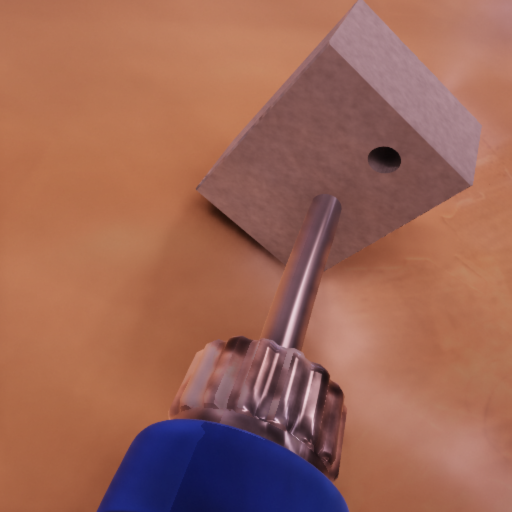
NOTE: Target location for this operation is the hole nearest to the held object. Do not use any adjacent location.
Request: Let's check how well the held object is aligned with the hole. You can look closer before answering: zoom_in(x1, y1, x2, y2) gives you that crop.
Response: zoom_in(270, 60, 490, 280)
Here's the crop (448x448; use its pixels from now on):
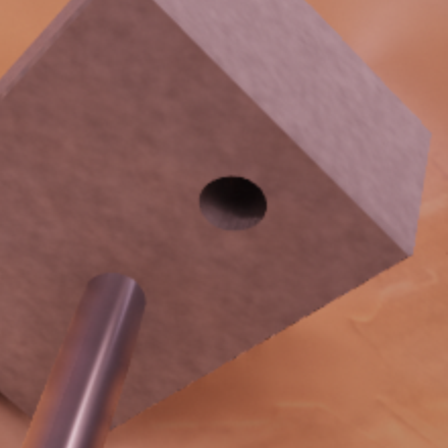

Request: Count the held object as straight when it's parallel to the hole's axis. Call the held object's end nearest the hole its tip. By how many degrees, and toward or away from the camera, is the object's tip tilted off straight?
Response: 4 degrees, away from the camera.

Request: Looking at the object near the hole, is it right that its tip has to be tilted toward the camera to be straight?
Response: Yes

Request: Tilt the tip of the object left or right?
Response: Right

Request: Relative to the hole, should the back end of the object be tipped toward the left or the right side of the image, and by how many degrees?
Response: Toward the left side, 5 degrees

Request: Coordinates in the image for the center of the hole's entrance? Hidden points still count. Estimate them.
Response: (232,204)

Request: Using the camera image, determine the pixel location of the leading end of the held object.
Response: (114,298)

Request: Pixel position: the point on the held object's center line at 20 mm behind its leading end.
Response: (81,405)

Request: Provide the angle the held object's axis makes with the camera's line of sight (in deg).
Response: 37°

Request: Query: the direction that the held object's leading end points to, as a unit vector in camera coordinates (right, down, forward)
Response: [0.28, -0.65, 0.70]

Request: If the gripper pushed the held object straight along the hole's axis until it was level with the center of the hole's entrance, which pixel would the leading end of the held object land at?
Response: (168,182)
